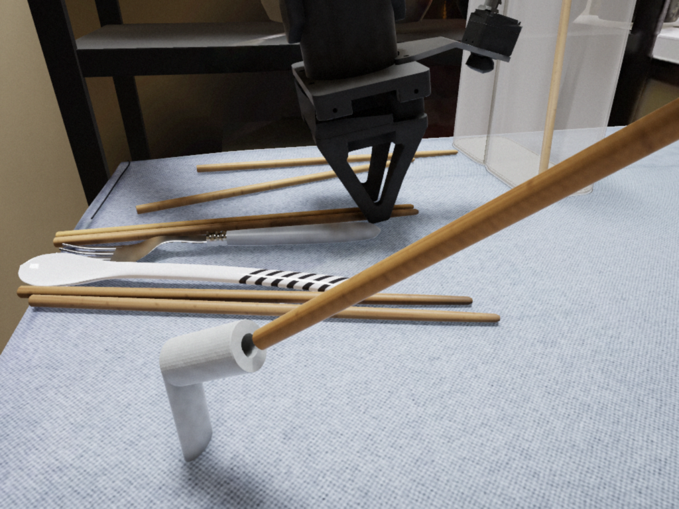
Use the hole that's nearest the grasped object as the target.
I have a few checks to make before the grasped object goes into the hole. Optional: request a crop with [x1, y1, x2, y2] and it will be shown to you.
[220, 270, 350, 400]
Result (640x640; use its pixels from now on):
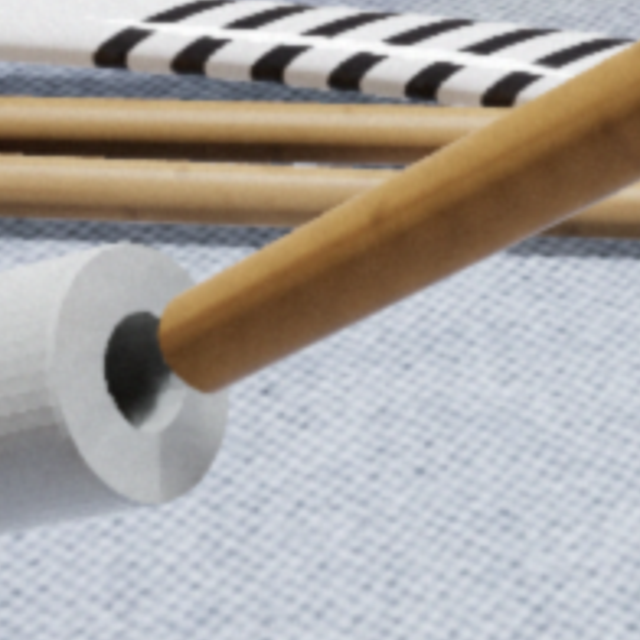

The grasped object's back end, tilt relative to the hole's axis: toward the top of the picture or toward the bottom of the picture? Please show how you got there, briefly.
Leading end at (194,345)
30 mm back along its center line: (556,155)
If it were straight, that would be at (618,249)
The difference has a component of 104.1 px toward the top of the picture
At about 18.51 px/mm, that's 104.1 / 18.51 = 5.6 mm
Its back end leans asin(5.6 / 30) = 11° that way, so its leading end points toward the bottom of the picture
Answer: Up

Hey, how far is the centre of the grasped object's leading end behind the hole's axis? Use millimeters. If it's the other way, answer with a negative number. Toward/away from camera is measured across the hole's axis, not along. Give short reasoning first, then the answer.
Leading end at (194,345), hole at (146,371)
Gap along the axis ≈ 3.6 mm
Pushed straight in, it lands at (149,355)
Its miss has a component of 6.5 px away from the viewer
Scale that way ≈ 10.89 px/mm
Offset = 6.5 / 10.89 = 0.6 mm
Answer: +0.6

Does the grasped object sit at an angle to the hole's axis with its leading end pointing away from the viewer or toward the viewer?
Away

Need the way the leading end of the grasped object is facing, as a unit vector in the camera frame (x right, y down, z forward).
[-0.74, 0.44, 0.52]
